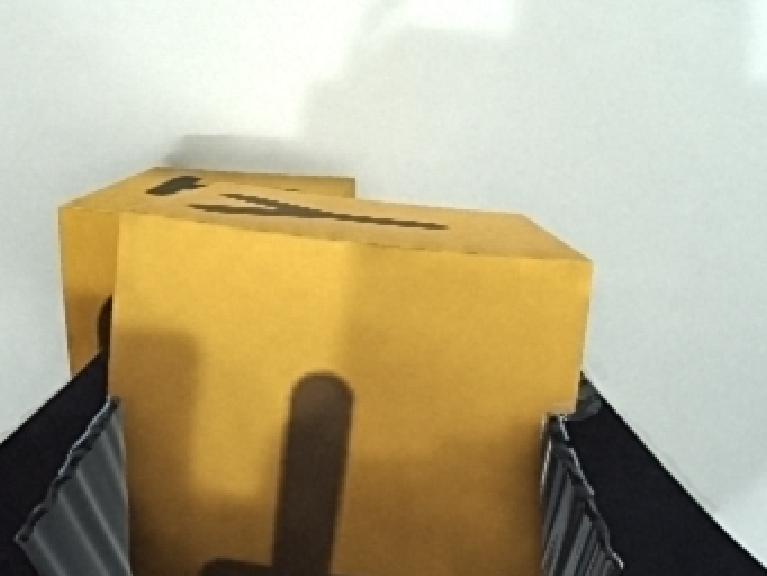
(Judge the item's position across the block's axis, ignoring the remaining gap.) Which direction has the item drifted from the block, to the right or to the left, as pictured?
It has drifted to the right.
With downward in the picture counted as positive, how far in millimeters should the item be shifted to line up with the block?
+7 mm
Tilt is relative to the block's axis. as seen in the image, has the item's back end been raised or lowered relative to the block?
it's been raised.
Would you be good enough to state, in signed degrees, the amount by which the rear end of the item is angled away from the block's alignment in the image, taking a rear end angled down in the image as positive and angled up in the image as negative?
-7.0°
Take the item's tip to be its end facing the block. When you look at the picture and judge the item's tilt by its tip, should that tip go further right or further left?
The tip should go further right.
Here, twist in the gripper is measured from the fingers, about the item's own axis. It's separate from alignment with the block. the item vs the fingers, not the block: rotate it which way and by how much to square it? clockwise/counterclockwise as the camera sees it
counterclockwise, 5.9°
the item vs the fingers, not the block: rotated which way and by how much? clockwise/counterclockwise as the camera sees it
clockwise, 5.9°
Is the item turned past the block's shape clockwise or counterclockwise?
clockwise
